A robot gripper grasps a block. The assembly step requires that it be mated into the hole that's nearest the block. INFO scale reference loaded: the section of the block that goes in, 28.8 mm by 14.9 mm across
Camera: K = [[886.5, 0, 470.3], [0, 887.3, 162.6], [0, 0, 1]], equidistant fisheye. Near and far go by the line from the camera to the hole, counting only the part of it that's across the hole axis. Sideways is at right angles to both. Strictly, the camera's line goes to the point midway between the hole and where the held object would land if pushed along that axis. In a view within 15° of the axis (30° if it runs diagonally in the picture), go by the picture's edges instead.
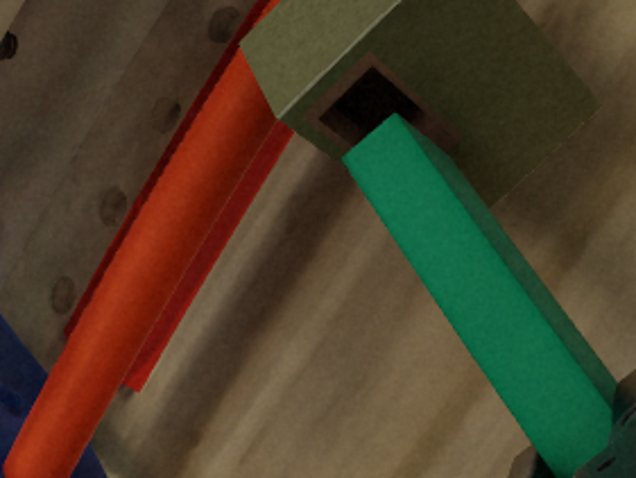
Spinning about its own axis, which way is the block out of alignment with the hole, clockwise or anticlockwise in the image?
It's out clockwise.
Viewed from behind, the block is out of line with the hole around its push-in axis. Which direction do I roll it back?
Counterclockwise
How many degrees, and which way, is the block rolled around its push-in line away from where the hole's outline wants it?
2° clockwise.
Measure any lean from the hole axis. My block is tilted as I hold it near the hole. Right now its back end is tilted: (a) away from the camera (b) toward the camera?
a
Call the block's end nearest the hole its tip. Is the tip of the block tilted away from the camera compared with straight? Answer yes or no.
no
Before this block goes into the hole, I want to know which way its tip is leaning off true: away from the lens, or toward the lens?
Toward the lens
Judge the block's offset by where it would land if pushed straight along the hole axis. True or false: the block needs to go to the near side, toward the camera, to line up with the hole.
True
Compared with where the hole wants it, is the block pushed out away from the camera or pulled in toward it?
Pushed out
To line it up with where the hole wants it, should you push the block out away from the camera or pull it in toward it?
Pull in
